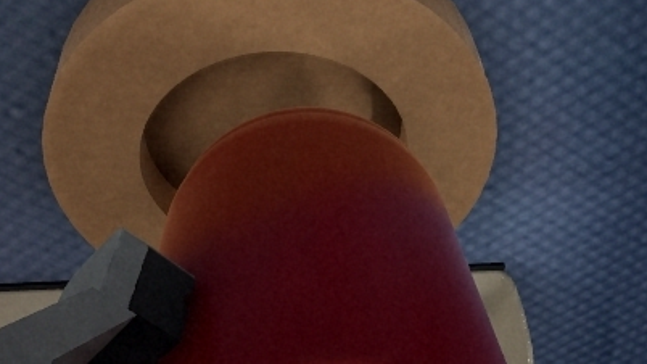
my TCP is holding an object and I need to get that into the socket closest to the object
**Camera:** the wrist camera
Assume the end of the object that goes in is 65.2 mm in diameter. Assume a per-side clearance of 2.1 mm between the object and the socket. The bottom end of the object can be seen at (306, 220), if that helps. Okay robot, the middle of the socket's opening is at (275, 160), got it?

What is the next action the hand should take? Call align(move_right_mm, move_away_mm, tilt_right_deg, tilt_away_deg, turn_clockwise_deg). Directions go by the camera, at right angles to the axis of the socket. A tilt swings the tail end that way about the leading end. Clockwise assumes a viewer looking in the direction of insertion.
align(-6.9, 0.6, 1, 15, 0)
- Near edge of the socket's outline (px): (268, 51)
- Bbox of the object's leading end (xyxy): [178, 104, 431, 325]
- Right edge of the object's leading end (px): (432, 212)
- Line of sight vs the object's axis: 31°
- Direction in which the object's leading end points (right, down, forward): [-0.09, -0.37, 0.93]
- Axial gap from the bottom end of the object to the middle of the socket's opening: 22.8 mm
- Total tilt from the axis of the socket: 15°
